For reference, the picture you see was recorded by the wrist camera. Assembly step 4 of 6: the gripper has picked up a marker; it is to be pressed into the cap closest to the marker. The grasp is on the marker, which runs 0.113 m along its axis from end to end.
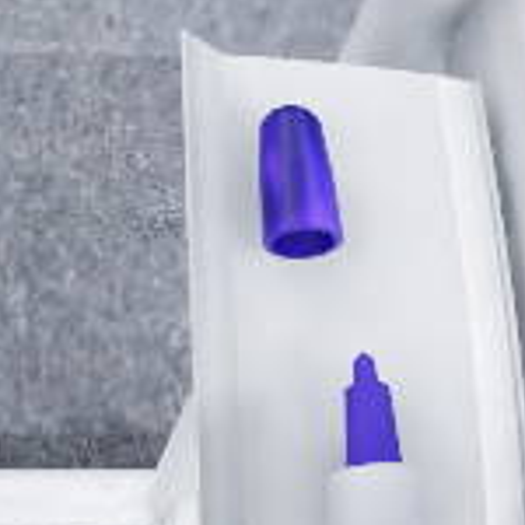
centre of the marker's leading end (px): [362, 350]
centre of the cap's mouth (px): [303, 243]
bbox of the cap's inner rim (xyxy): [271, 229, 335, 256]
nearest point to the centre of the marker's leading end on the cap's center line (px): [315, 359]
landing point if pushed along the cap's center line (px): [348, 231]
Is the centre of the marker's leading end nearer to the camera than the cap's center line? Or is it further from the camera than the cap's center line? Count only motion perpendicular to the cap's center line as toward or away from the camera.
nearer
